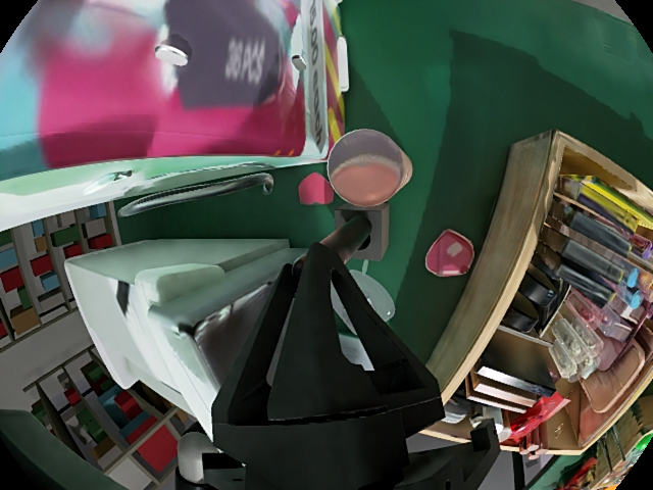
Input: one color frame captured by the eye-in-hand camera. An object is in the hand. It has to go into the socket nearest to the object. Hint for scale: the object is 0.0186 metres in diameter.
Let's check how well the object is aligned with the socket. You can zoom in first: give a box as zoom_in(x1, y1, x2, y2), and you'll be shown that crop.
zoom_in(300, 170, 410, 280)
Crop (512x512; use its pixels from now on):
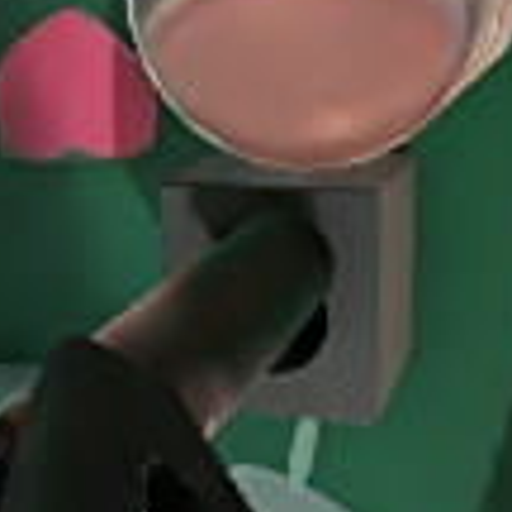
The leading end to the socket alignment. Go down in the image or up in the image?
down
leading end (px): (282, 264)
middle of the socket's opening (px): (270, 317)
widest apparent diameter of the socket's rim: 118 px
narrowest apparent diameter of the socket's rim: 110 px
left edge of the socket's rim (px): (213, 311)
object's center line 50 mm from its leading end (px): (195, 347)
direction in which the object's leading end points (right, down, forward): [0.35, -0.28, 0.89]
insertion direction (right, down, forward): [0.35, -0.29, 0.89]
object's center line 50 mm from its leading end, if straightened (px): (195, 348)
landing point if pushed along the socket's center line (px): (284, 263)
